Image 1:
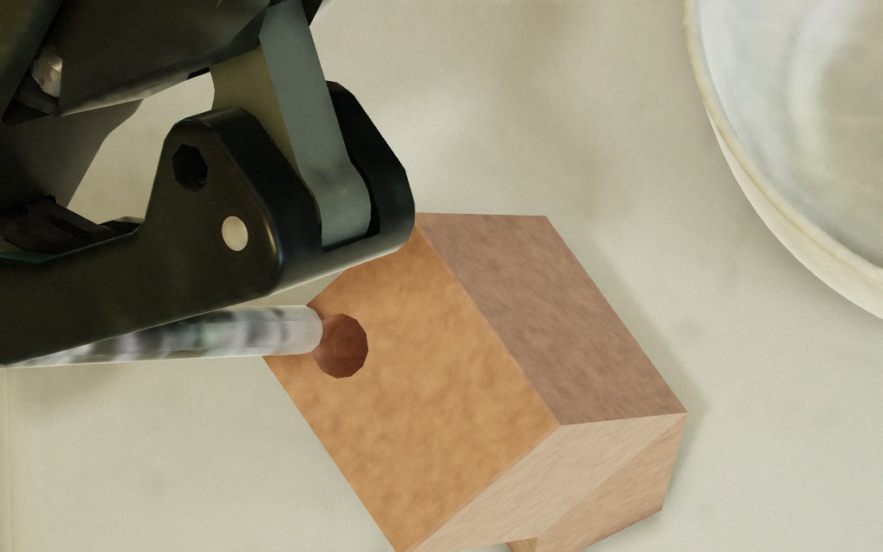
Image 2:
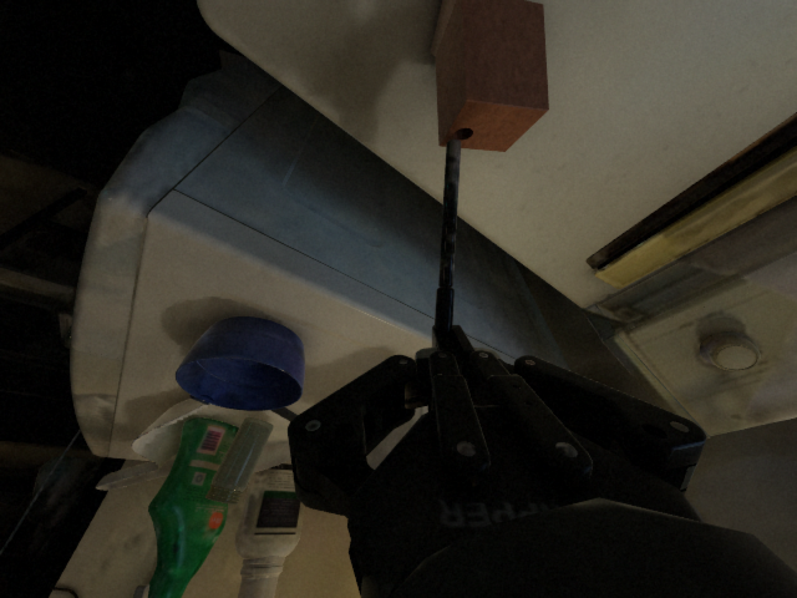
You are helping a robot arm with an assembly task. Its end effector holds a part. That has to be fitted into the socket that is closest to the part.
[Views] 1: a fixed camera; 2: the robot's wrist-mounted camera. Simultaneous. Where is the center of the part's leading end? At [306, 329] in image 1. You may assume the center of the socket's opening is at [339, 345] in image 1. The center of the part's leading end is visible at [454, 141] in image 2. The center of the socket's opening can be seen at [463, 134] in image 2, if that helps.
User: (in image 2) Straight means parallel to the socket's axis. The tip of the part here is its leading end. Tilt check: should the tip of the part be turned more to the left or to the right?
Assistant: left

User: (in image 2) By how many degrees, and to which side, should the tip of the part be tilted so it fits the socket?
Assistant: 6° to the left

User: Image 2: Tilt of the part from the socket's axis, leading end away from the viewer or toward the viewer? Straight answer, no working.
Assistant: Toward

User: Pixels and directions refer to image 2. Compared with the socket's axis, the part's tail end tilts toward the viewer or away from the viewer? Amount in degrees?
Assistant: Away, 3°

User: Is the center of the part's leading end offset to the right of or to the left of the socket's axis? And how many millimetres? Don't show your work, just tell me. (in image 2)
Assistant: Left, 5 mm

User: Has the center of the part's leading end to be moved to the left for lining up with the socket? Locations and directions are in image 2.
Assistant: No

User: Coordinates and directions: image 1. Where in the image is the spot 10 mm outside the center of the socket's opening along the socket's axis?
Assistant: [312, 347]

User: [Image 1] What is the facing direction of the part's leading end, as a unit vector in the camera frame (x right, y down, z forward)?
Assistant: [0.54, -0.01, 0.84]

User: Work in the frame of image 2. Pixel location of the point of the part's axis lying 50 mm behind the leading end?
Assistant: [449, 230]

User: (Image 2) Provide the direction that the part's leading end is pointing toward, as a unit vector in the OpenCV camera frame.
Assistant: [0.05, -1.00, -0.05]

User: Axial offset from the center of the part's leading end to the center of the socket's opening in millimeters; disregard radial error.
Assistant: 4 mm

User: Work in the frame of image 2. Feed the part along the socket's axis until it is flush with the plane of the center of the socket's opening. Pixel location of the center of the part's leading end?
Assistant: [453, 135]

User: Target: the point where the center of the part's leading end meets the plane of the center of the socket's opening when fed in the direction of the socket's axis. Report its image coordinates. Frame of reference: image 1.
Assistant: [316, 329]

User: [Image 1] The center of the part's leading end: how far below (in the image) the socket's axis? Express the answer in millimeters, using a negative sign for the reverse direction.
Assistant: -3

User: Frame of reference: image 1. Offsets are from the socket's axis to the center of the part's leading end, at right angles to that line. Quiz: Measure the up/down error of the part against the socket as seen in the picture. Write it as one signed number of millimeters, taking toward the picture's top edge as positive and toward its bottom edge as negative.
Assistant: +3 mm
